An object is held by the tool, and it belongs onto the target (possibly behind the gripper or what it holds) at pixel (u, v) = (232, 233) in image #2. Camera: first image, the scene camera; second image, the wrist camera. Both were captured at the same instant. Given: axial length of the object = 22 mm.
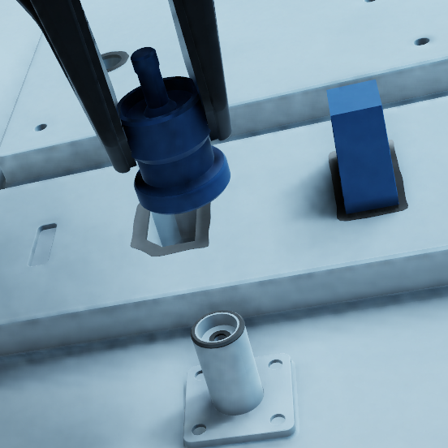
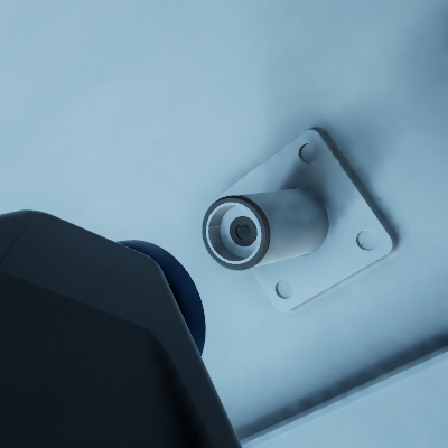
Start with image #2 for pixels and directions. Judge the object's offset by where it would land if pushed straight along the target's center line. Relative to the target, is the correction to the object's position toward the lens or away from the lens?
Away from the lens

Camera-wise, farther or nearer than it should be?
Nearer

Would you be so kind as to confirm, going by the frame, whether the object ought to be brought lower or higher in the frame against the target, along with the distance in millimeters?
Higher, 6 mm
